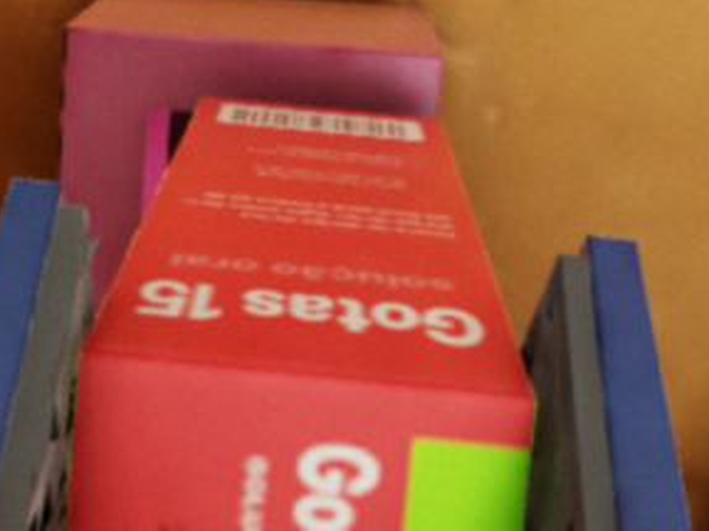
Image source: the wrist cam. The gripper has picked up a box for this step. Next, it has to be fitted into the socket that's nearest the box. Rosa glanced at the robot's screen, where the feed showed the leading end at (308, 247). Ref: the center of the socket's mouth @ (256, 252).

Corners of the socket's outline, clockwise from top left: (147, 107), (384, 126), (363, 395), (132, 376)
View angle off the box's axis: 18°
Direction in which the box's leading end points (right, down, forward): [0.03, -0.09, 1.00]
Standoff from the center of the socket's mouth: 7 mm
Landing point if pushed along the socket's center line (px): (309, 229)
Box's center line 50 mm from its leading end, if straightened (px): (294, 413)
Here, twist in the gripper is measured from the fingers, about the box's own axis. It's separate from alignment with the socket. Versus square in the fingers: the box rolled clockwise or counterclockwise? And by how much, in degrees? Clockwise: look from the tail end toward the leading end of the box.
Counterclockwise, 1°
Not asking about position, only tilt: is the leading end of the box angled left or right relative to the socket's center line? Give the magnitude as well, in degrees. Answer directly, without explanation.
0°
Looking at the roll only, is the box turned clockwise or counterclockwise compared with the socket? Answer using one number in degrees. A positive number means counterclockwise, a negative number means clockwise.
-1
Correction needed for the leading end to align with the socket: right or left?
Left
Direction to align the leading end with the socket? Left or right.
Left
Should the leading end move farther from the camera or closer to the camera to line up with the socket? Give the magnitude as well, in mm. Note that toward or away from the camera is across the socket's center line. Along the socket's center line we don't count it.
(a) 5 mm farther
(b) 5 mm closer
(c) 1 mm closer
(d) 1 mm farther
a
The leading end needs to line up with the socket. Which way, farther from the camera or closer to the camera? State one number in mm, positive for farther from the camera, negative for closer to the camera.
5
